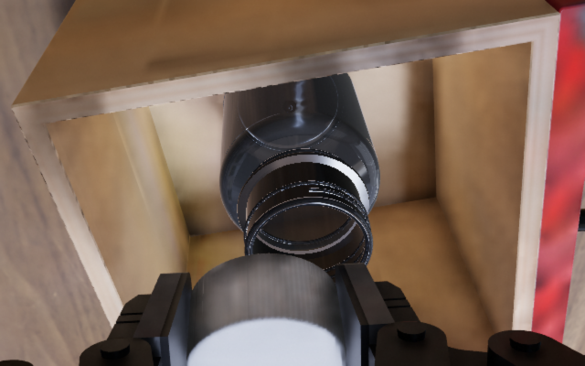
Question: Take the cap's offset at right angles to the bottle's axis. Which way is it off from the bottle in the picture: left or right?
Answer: Left
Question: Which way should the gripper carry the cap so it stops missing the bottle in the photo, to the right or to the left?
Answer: It should carry it to the right.
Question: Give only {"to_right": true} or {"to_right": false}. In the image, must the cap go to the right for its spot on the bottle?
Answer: {"to_right": true}
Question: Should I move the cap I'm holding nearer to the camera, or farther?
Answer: I should move it nearer.
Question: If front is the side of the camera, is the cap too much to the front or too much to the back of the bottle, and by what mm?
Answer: Too much to the back, 7.5 mm.
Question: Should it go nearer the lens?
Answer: Yes
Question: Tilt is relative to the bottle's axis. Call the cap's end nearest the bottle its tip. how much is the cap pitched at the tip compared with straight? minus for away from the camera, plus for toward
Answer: +6°
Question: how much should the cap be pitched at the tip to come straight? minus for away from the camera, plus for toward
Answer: -6°
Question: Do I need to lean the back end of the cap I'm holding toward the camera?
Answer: Yes.
